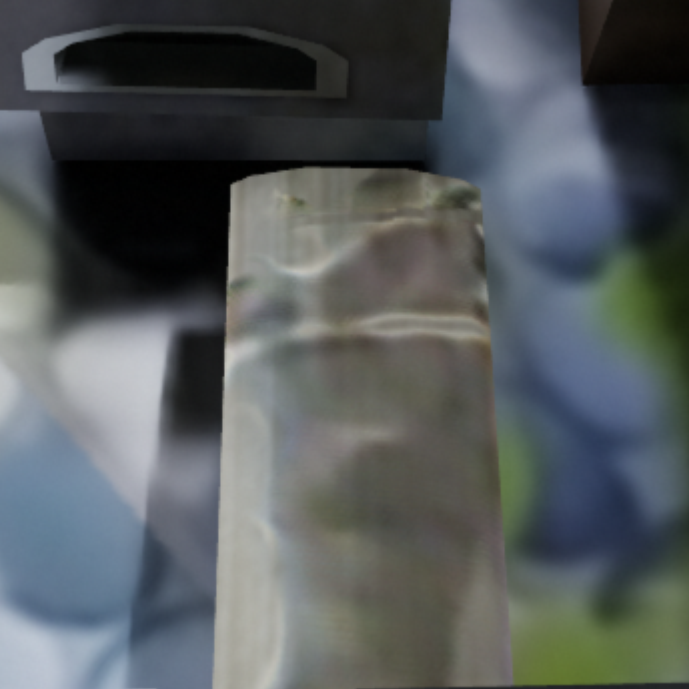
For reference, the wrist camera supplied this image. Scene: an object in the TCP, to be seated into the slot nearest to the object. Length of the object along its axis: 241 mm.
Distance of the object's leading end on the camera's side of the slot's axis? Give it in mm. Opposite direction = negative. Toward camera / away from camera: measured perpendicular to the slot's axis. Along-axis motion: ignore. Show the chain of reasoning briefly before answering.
Leading end at (355, 188), slot at (185, 60)
Gap along the axis ≈ 5.7 mm
Pushed straight in, it lands at (355, 175)
Its miss has a component of 98.2 px away from the camera
Scale that way ≈ 5.68 px/mm
Offset = 98.2 / 5.68 = 17.3 mm
Answer: -17.3
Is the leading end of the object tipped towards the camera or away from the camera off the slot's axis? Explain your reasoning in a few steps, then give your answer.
If it were straight, the object would be seen about 23° from end-on
It's seen about 37° from end-on
Its tail end leans 37 - 23 = 14° away from the camera, so its leading end points towards the camera
Answer: Towards
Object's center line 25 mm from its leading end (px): (357, 280)
